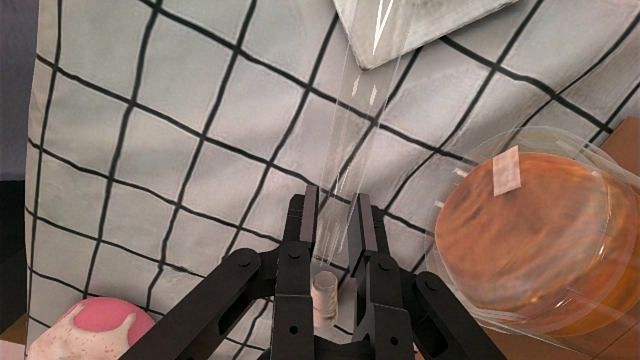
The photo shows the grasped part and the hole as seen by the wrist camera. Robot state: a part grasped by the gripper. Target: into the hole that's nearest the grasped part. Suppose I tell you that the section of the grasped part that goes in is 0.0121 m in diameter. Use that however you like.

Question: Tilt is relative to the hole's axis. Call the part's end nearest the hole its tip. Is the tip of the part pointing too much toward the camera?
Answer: No
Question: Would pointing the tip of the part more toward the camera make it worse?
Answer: No
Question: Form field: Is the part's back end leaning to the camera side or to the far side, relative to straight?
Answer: The back end leans 12.4° to the camera side.
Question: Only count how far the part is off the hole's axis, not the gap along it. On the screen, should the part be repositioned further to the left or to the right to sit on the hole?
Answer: It should be repositioned further to the right.
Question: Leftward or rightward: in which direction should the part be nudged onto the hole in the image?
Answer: Rightward
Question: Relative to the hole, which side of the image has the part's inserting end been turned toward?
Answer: Left
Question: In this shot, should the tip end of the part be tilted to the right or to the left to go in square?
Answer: It should be tilted to the right.
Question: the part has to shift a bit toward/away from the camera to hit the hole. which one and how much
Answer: toward, 2.5 mm
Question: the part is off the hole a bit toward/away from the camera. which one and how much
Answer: away, 2.5 mm
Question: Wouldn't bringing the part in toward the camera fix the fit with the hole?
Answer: Yes
